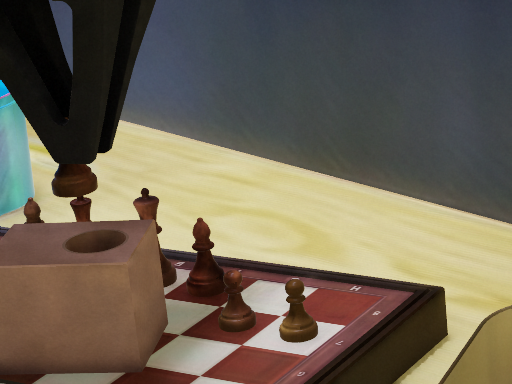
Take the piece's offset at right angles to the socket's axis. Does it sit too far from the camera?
Yes.

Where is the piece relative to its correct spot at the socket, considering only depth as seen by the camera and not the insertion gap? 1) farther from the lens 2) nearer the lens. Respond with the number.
1

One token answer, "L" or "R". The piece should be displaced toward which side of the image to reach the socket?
R
